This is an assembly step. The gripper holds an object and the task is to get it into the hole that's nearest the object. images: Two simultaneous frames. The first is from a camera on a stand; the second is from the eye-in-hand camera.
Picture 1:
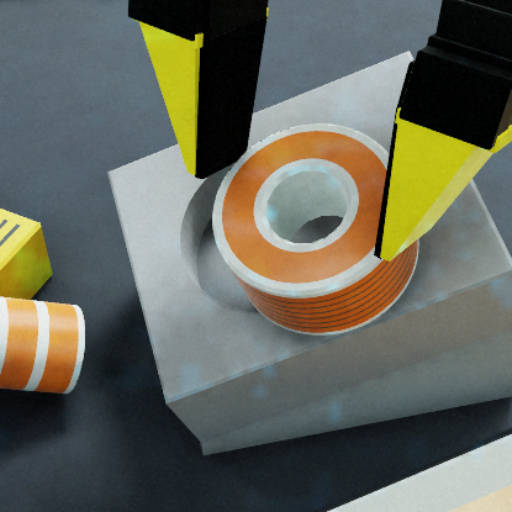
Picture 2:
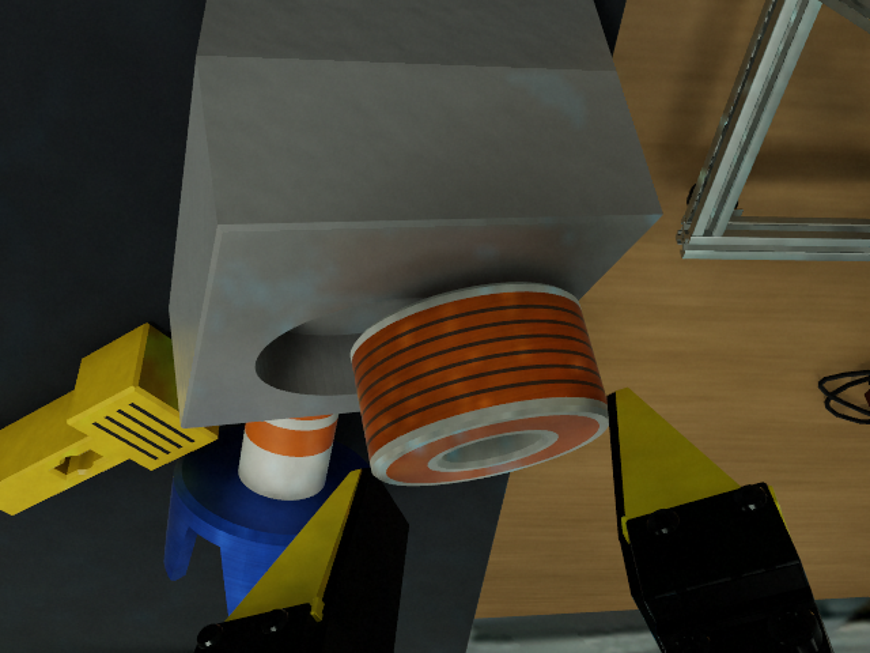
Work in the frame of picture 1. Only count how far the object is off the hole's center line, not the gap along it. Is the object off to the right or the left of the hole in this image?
The right

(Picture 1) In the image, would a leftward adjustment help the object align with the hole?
Yes

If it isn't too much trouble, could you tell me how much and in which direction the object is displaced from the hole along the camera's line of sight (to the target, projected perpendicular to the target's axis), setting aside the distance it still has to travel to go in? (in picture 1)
14.7 mm toward the camera

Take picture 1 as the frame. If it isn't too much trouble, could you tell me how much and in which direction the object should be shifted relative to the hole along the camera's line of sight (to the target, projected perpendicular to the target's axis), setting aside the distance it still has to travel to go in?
14.7 mm away from the camera

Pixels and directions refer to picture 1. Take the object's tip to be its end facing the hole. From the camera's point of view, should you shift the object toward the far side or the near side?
The far side
